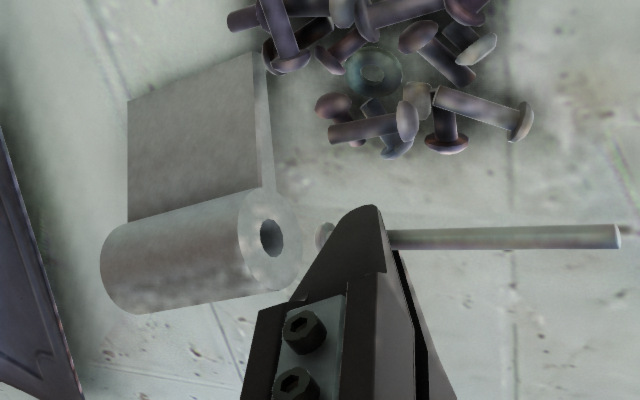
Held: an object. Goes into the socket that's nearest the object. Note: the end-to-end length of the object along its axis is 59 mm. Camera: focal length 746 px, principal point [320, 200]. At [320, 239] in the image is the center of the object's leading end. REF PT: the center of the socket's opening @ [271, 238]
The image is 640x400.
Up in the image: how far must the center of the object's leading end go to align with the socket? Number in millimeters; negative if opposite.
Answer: 2
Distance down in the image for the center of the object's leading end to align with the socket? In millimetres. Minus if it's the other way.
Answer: -2
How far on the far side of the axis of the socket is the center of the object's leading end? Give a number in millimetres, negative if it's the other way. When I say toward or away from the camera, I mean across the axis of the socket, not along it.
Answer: -3
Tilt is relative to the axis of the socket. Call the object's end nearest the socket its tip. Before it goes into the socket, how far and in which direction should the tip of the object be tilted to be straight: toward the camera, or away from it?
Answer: 10° toward the camera
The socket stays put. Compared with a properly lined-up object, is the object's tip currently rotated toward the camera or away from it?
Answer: The tip is rotated 10° away from the camera.
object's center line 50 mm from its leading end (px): [558, 234]
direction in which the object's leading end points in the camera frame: [-0.73, 0.05, 0.68]
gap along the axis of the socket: 14 mm
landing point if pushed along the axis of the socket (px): [266, 250]
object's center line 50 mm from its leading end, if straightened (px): [571, 185]
